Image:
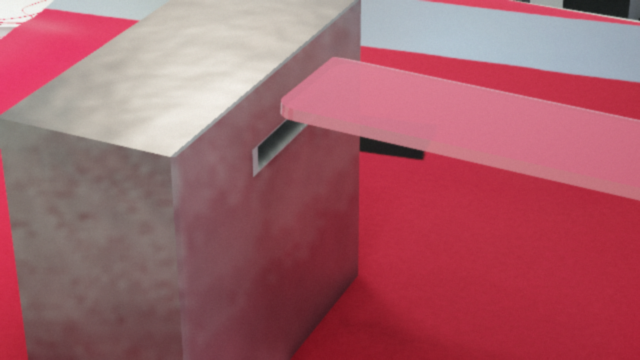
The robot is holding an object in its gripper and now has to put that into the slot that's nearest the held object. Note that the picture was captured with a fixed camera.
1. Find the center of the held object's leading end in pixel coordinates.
[308, 82]

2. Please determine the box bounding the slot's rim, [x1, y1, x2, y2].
[257, 88, 330, 168]

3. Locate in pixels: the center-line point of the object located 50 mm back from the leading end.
[532, 131]

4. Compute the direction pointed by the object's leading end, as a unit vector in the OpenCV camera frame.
[-0.91, -0.22, 0.35]

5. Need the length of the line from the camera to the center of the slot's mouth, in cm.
32.2 cm

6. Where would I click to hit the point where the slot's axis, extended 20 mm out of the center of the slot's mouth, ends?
[376, 139]

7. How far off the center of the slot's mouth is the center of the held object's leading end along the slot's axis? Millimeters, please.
8 mm

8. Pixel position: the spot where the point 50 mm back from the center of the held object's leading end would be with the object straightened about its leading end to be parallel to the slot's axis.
[532, 125]

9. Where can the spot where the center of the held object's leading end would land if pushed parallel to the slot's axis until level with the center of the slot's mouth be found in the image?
[273, 75]

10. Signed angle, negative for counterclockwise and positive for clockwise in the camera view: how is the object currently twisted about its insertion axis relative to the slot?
3°

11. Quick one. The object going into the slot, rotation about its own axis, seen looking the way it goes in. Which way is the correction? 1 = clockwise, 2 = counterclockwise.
2

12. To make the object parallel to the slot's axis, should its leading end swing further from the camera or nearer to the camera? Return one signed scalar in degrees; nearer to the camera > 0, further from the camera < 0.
-2

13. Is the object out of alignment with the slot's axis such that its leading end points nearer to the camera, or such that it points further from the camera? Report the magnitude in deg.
nearer, 2 deg

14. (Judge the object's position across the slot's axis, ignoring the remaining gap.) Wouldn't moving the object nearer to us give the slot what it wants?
No

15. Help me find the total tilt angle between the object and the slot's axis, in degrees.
2 deg
